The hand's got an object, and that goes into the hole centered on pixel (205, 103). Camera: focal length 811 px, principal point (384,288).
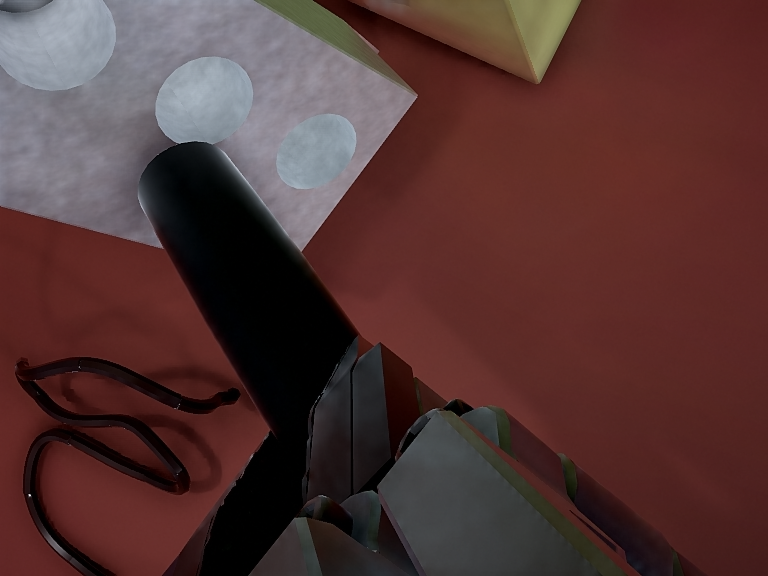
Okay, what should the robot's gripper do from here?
Shift the object 12 mm right. Then push it straight in.
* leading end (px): (184,181)
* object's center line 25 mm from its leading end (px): (236,259)
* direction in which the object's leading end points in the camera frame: [-0.51, -0.64, 0.57]
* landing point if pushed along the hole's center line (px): (156,134)
